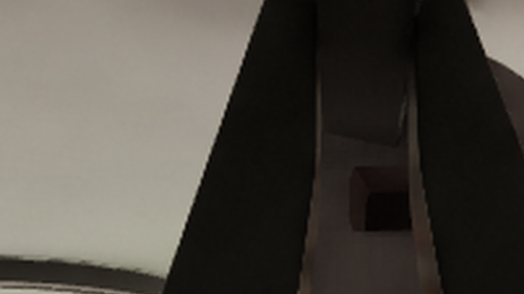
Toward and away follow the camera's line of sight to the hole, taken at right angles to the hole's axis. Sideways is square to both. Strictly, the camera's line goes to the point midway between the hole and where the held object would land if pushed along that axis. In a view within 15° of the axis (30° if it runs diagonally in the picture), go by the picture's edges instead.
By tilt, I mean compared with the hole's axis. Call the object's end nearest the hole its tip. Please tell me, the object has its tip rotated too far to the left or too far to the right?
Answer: Too far to the left.

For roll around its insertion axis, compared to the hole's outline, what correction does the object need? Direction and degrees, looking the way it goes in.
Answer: Counterclockwise 12°

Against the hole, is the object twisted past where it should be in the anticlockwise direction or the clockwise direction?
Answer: clockwise

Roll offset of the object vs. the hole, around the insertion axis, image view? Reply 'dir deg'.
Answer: cw 12

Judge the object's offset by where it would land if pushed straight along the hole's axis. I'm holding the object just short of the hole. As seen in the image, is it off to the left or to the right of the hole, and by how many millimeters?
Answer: To the left, 1.8 mm

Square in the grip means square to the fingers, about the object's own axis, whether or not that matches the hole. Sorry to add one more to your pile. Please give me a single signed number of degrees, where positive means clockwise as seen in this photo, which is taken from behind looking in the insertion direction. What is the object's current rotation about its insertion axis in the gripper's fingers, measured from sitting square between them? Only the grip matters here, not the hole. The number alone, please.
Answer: 13

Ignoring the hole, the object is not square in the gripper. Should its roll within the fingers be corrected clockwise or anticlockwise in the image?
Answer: Anticlockwise

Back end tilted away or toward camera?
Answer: toward

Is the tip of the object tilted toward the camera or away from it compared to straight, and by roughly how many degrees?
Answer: Away from the camera, 7°

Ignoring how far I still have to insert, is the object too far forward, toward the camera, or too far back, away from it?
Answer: It's too far back.

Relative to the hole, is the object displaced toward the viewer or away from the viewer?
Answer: Away from the viewer
